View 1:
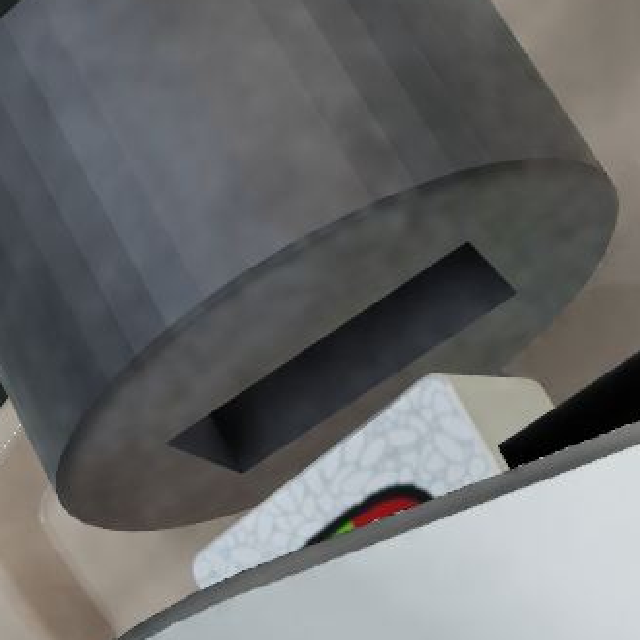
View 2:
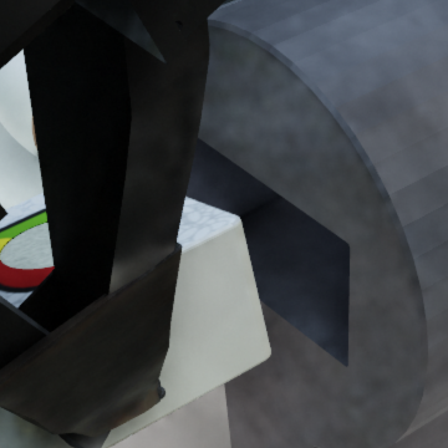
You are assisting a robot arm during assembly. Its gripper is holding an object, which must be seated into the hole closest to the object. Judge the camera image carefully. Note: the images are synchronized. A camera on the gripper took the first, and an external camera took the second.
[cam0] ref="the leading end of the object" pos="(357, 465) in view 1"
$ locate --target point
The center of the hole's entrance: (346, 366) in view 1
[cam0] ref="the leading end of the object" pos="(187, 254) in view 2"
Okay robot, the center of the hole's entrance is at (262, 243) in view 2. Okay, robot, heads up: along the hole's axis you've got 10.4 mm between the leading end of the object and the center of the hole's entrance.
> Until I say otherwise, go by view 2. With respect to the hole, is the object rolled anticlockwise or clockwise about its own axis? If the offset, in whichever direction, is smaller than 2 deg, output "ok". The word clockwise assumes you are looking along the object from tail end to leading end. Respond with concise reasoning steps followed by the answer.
Across its leading end, its midline runs from (171, 188) to (202, 319)
Matched to the hole, that would run from (183, 195) to (190, 311)
So it's rolled about 16° anticlockwise
=> Anticlockwise

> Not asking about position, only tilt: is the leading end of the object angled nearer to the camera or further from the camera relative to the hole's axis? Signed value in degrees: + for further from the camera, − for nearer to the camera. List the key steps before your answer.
Leading end at (187, 254)
10 mm back along its center line: (129, 283)
If it were straight, that would be at (130, 283)
The difference has a component of 0.3 px further from the camera
At about 3.02 px/mm, that's 0.3 / 3.02 = 0.1 mm
Its tail end leans asin(0.1 / 10) = 1° that way, so its leading end points nearer to the camera
=> -1

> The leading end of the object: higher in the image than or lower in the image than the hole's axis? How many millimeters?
3.4 mm higher

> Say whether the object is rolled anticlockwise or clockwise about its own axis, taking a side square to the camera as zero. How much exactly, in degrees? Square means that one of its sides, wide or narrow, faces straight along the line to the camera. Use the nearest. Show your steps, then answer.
Across its leading end, its midline runs from (171, 188) to (202, 319)
Square to the camera, that would run from (154, 189) to (220, 320)
So it's rolled about 27° clockwise
=> 27 deg clockwise

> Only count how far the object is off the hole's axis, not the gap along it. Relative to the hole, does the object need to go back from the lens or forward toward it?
Forward toward the lens, 2.7 mm.

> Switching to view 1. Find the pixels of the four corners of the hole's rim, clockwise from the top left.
(164, 443), (467, 240), (517, 293), (242, 474)

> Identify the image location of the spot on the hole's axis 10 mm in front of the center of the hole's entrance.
(390, 442)

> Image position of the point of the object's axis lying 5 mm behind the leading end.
(379, 504)

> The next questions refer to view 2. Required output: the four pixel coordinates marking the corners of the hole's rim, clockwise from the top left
(180, 125), (350, 244), (347, 368), (186, 243)

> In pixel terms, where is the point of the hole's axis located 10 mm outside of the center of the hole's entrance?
(207, 271)

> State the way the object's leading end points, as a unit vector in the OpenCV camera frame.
[0.75, -0.36, 0.56]

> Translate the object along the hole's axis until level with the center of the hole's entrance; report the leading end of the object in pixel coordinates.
(244, 226)

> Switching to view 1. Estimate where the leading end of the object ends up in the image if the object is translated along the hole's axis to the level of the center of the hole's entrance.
(312, 386)

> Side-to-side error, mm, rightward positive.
-4.3 mm

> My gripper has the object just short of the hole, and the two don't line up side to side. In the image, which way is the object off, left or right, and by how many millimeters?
Left, 4.3 mm
